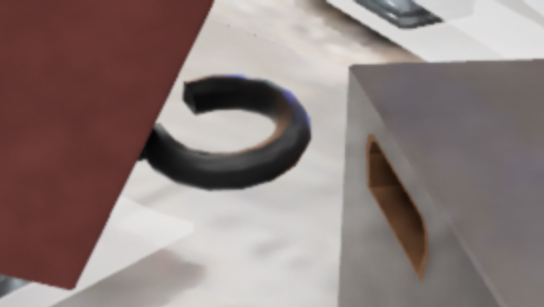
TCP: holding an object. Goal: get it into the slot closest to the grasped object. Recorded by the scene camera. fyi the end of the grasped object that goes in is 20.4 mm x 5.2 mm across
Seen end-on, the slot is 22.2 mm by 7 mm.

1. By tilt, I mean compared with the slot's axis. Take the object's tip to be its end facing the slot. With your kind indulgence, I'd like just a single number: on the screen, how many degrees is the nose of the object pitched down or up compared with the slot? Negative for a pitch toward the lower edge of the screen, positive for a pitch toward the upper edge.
+5.7°
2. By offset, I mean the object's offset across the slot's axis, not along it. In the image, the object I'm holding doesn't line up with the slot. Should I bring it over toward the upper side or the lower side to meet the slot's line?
lower
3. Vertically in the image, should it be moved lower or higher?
Lower
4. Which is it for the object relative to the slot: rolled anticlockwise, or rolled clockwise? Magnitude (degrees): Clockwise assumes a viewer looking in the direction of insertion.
7.5° clockwise
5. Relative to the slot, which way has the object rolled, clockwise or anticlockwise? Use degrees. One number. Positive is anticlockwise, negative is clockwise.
-7.5
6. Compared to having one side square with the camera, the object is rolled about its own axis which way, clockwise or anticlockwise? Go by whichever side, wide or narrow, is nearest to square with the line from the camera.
Clockwise
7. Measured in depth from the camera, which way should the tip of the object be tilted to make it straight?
Away from the camera
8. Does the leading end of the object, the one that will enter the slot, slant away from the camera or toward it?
toward
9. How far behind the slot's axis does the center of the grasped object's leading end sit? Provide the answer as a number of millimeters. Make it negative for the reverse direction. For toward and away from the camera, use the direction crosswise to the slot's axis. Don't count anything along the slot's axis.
9.5
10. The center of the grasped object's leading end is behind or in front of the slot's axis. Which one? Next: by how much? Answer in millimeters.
9.5 mm behind
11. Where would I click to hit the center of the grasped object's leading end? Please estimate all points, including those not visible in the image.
[310, 117]
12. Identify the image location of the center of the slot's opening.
[395, 203]
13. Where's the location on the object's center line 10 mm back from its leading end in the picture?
[226, 130]
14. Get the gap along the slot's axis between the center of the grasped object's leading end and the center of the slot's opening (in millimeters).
6.8
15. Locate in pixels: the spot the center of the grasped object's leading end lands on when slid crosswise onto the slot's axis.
[337, 207]
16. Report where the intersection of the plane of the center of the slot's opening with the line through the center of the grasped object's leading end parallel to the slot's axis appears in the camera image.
[365, 114]
